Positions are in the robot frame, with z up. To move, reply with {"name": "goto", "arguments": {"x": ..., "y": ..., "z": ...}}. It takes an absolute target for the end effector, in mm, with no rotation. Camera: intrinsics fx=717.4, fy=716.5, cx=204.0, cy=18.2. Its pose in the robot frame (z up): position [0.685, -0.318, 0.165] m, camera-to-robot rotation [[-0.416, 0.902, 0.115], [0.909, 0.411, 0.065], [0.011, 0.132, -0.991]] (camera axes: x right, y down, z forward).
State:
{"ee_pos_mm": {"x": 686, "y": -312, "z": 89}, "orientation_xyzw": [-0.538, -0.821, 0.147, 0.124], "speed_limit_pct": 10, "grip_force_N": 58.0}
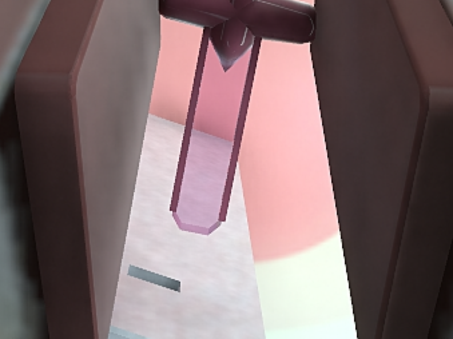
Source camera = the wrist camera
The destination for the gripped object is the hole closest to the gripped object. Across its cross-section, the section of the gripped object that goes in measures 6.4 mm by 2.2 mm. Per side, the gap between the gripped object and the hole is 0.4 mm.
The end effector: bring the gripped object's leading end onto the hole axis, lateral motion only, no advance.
{"name": "goto", "arguments": {"x": 686, "y": -313, "z": 79}}
